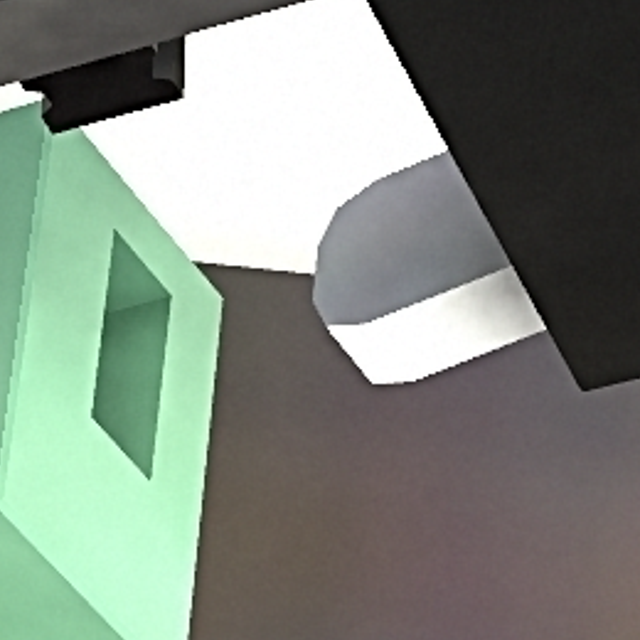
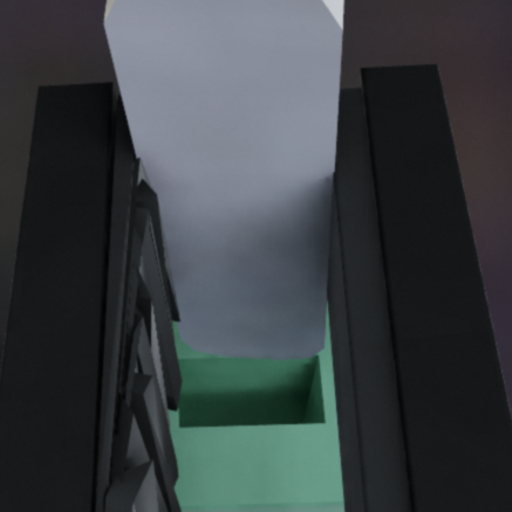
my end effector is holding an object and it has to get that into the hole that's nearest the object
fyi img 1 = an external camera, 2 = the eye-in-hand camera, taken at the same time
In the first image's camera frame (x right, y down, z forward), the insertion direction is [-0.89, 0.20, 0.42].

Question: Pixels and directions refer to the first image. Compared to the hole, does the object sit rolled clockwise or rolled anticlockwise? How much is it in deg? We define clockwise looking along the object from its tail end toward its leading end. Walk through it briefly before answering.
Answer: Across its leading end, its midline runs from (315, 273) to (361, 329)
Matched to the hole, that would run from (314, 277) to (361, 326)
So it's rolled about 7° clockwise
So: clockwise, 7°
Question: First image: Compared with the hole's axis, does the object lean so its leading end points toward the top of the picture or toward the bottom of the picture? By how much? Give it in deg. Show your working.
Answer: Leading end at (338, 301)
10 mm back along its center line: (450, 256)
If it were straight, that would be at (455, 270)
The difference has a component of 14.8 px toward the top of the picture
At about 13.25 px/mm, that's 14.8 / 13.25 = 1.1 mm
Its tail end leans asin(1.1 / 10) = 6° that way, so its leading end points toward the bottom of the picture
So: down, 6°
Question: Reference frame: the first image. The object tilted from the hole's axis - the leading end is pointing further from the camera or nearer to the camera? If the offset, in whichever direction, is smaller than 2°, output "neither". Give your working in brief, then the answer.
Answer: Leading end at (338, 301)
10 mm back along its center line: (450, 256)
If it were straight, that would be at (455, 270)
The difference has a component of 0.0 px further from the camera
At about 4.91 px/mm, that's 0.0 / 4.91 = 0.0 mm
Its tail end leans asin(0.0 / 10) = 0° that way
So: neither
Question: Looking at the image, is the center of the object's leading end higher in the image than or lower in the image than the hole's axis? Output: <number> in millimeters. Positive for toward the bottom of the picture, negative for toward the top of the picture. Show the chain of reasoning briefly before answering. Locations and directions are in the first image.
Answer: Leading end at (338, 301), hole at (132, 354)
Gap along the axis ≈ 18.0 mm
Pushed straight in, it lands at (135, 355)
Its miss has a component of 2.0 px toward the bottom of the picture
Scale that way ≈ 12.78 px/mm
Offset = 2.0 / 12.78 = 0.2 mm
So: 0.2
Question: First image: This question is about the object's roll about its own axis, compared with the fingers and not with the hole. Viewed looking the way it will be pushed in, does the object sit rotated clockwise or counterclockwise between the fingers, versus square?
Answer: clockwise
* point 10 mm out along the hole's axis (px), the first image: (244, 324)
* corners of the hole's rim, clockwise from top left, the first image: (114, 228), (171, 295), (150, 482), (91, 416)
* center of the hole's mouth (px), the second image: (250, 390)
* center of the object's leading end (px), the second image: (255, 330)
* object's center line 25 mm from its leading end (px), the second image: (248, 245)
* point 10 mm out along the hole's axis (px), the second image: (253, 360)
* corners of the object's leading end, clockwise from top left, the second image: (201, 299), (313, 305), (311, 361), (197, 355)
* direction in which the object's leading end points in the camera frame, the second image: [0.08, 0.47, 0.88]
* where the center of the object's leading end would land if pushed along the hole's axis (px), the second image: (248, 387)
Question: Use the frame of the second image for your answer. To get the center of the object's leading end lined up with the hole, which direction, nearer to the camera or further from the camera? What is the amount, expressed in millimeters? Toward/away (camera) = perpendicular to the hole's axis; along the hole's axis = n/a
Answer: nearer, 0.4 mm
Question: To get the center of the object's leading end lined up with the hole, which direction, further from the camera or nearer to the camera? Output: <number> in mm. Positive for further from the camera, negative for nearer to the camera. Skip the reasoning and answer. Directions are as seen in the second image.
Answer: -0.4
